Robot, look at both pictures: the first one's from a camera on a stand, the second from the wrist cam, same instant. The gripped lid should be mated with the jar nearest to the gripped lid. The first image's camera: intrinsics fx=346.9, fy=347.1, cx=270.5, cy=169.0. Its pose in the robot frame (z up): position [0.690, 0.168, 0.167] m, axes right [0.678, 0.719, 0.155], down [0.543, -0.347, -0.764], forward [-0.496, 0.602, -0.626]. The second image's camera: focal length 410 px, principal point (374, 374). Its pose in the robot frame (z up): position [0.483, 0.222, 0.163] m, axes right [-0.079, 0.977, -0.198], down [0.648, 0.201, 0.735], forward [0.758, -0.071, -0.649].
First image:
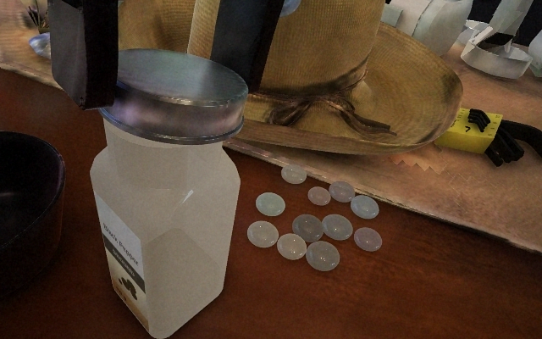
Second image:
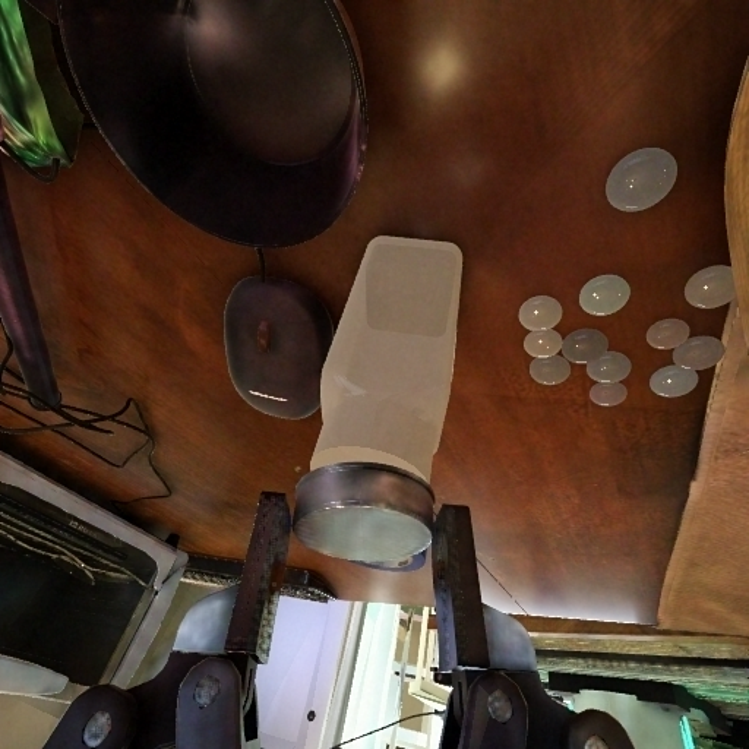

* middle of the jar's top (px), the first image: (166, 112)
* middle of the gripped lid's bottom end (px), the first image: (174, 109)
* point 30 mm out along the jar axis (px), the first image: (163, 16)
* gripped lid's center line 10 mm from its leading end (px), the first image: (177, 78)
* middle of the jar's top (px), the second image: (368, 480)
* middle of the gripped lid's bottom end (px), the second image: (365, 498)
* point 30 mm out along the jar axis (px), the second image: (344, 583)
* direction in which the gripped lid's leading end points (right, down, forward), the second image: [0.05, -0.73, 0.68]
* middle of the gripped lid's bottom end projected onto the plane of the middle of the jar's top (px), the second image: (367, 487)
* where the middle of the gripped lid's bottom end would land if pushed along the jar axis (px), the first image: (174, 119)
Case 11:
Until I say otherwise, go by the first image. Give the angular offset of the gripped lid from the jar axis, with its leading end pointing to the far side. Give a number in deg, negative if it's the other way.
-6
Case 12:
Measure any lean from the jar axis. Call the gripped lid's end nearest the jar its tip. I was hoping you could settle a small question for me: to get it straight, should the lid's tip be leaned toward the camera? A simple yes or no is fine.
No
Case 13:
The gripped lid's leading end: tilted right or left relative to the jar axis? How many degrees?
left, 6°
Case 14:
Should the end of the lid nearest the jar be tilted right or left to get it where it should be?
right
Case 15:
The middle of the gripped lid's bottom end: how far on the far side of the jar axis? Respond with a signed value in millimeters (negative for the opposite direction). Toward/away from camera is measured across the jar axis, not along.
-4.0
